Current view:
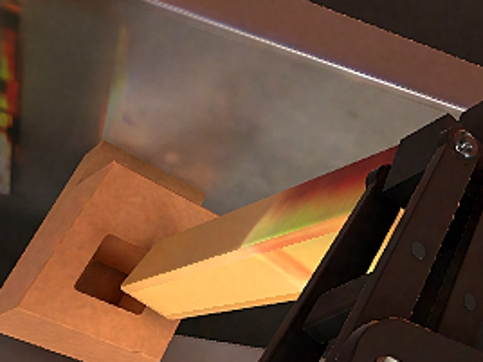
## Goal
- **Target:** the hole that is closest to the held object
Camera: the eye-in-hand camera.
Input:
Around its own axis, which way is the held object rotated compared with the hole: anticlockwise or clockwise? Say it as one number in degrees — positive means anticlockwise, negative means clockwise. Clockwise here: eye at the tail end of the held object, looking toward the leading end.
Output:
-9
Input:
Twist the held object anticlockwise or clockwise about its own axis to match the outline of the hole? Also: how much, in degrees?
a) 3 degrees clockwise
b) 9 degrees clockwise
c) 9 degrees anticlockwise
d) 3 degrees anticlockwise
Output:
c
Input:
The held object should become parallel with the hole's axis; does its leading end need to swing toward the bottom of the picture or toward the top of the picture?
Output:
down
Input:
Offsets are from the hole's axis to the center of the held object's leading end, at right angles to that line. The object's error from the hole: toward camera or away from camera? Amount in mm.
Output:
Away from camera, 11.1 mm.
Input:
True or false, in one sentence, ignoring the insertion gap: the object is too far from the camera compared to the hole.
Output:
True, it is too far from the camera.
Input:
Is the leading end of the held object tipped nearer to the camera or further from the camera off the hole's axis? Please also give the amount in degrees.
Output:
further, 4 degrees
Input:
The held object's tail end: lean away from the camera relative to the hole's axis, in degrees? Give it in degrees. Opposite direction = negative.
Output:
-4
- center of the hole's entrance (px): [124, 274]
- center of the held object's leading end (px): [163, 280]
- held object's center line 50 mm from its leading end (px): [218, 265]
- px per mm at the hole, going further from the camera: 2.8
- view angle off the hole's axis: 22 degrees
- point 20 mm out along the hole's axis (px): [145, 265]
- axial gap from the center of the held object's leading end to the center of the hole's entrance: 3.7 mm
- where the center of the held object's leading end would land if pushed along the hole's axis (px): [159, 282]
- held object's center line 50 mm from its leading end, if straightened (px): [224, 257]
